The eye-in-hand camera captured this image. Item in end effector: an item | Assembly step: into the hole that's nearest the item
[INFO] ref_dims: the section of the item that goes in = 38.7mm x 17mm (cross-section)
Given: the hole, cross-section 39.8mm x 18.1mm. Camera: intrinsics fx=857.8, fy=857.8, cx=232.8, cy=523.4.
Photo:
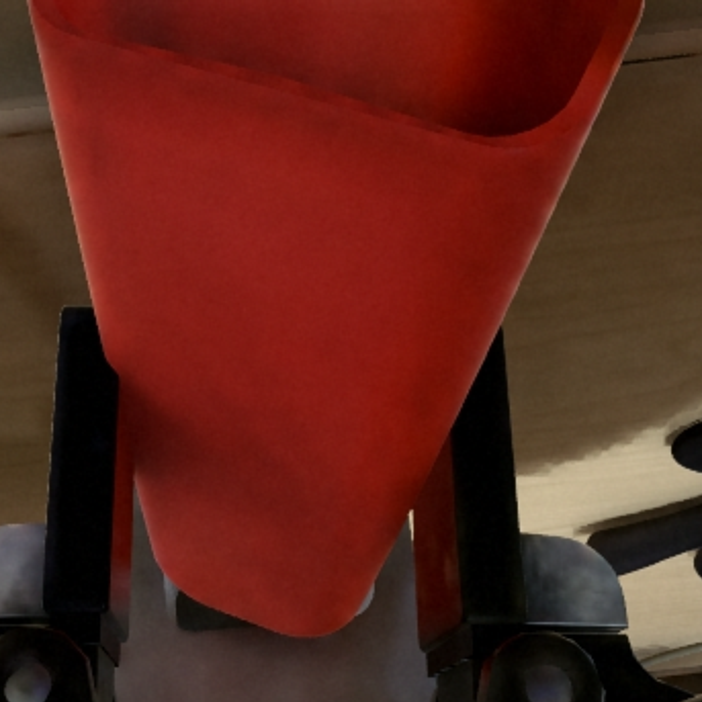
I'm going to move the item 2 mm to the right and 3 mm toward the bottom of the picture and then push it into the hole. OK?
No. That move goes the wrong way. Swing the item's back end 9° toward the bottom of the picture, pivoting on its leading end. Roll it 27° anticlockwise, as seen from its back end. Move the item 2 mm to the right and 3 mm toward the top of the picture. Then push it straight in.

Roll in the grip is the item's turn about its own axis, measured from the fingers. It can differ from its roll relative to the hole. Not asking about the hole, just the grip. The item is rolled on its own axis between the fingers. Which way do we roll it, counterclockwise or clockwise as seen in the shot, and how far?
Counterclockwise, 21°

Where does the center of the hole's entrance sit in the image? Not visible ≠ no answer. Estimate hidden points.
(270, 577)

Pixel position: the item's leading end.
(258, 589)

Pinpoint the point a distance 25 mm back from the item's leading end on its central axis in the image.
(264, 525)

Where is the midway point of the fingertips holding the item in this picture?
(278, 345)

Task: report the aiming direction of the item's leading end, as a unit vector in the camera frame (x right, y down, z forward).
[-0.01, 0.47, 0.88]

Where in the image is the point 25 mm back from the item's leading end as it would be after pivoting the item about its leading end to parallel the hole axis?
(261, 550)

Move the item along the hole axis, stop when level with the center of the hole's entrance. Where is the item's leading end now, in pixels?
(258, 594)

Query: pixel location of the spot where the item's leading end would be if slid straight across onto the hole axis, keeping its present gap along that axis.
(270, 572)
